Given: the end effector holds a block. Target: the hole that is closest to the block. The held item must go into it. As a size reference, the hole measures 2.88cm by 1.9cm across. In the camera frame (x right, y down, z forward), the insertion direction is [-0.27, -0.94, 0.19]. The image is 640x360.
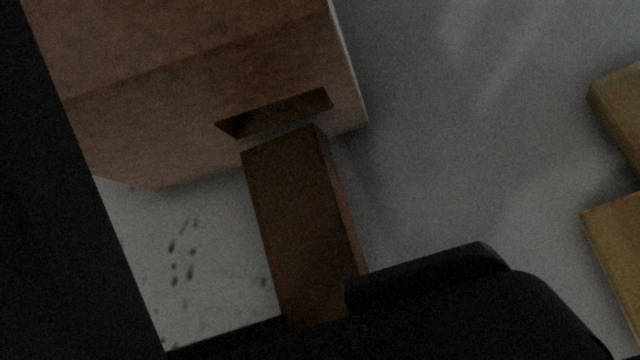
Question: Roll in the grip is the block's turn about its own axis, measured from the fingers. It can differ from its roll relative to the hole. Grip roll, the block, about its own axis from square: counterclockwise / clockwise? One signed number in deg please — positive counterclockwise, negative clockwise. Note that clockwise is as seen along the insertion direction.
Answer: 8
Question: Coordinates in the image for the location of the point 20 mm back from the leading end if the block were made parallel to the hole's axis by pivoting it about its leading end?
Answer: (302, 211)
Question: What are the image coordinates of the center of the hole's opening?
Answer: (276, 115)
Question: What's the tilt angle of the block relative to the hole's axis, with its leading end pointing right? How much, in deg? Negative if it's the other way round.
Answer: -1
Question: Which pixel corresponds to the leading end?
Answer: (283, 143)
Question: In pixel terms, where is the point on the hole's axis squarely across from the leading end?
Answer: (280, 128)
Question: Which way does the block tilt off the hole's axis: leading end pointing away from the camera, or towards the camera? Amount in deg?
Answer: 6 deg away
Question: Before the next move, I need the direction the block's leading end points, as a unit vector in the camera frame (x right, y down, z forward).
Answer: [-0.28, -0.91, 0.29]
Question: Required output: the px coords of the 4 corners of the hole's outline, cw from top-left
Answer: (211, 123), (323, 86), (335, 107), (236, 140)
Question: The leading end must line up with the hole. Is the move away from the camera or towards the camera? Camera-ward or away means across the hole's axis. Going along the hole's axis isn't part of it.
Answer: Towards
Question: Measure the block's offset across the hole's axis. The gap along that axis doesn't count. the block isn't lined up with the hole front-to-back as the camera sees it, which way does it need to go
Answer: forward, toward the camera
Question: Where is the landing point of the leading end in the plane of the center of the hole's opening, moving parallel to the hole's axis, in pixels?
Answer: (280, 130)
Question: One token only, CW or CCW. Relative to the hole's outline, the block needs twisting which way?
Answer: CW
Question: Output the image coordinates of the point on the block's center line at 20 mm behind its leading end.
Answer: (303, 209)
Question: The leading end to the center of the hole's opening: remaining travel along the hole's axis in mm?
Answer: 3.8 mm
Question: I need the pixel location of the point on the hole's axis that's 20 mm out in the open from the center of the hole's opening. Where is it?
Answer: (296, 189)
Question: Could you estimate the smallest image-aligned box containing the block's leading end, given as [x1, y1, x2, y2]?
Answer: [238, 121, 326, 162]
